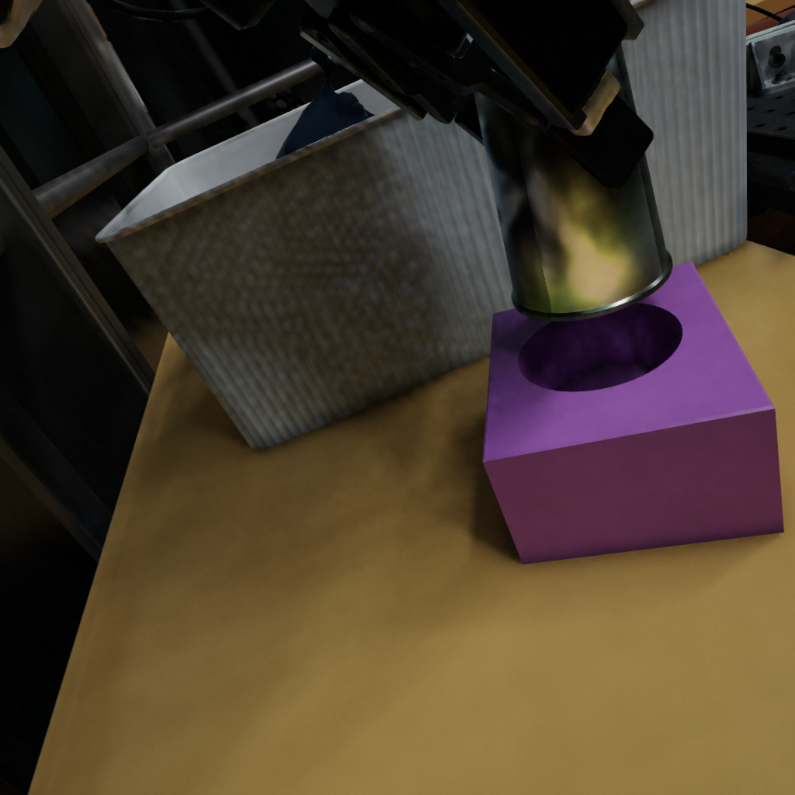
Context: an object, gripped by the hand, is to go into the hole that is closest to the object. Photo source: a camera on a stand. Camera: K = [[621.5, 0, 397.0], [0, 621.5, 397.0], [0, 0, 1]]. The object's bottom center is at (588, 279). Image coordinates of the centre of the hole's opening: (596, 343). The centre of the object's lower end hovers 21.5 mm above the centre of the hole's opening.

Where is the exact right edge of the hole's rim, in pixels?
(680, 323)
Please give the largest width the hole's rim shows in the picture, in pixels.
167
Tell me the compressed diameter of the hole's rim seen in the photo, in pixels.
82
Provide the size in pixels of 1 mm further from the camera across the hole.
1.2
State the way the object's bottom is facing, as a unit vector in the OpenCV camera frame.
[0.34, 0.79, 0.51]
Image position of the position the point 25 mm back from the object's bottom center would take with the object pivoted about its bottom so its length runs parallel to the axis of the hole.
(576, 225)
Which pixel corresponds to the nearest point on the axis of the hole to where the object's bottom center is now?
(585, 299)
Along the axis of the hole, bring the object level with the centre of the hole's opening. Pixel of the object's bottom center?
(598, 322)
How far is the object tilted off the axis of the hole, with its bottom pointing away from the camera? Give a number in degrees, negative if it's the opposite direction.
0.8
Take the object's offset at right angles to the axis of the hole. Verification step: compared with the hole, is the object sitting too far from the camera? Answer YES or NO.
YES
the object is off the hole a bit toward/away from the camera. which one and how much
away, 17.7 mm
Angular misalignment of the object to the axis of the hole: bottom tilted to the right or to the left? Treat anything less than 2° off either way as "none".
none
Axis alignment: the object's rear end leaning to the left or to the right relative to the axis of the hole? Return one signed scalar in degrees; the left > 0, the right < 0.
-1.1
